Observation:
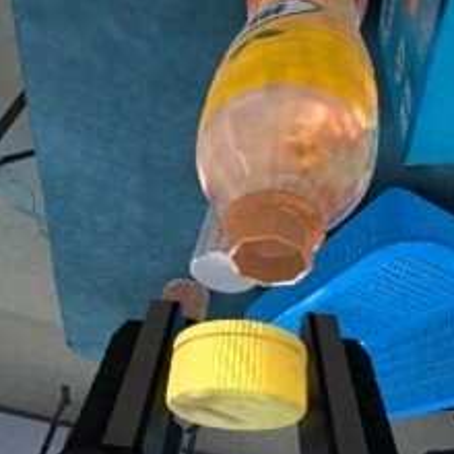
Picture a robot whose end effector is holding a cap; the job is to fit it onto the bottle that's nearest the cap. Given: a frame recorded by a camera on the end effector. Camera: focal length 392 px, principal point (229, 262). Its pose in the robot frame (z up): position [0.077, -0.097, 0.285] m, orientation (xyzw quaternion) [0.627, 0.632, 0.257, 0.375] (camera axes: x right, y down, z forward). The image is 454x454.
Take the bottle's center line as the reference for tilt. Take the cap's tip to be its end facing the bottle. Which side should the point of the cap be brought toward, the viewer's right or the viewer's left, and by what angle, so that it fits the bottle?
The viewer's right, 5°
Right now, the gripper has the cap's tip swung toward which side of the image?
Left
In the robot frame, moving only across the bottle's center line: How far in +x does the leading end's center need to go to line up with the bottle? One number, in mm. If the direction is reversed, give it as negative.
6.3
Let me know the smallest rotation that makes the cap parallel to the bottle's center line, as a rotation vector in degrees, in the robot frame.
[5, 0, 0]
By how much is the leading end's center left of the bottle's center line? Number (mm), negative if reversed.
4.5
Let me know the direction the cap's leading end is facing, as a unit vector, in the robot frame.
[0.00, -0.08, -1.00]
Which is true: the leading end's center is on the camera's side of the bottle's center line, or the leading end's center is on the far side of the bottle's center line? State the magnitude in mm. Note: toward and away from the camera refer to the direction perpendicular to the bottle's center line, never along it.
camera's side, 6.0 mm
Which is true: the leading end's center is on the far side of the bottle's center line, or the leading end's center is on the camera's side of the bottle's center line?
camera's side
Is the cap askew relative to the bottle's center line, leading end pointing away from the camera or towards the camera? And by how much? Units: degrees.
0°
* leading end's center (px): (239, 350)
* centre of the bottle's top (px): (268, 262)
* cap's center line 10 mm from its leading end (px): (237, 393)
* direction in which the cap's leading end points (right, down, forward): [0.07, -0.80, 0.59]
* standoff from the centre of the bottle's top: 30.8 mm
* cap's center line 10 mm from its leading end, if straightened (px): (233, 393)
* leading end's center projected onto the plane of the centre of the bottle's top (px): (254, 248)
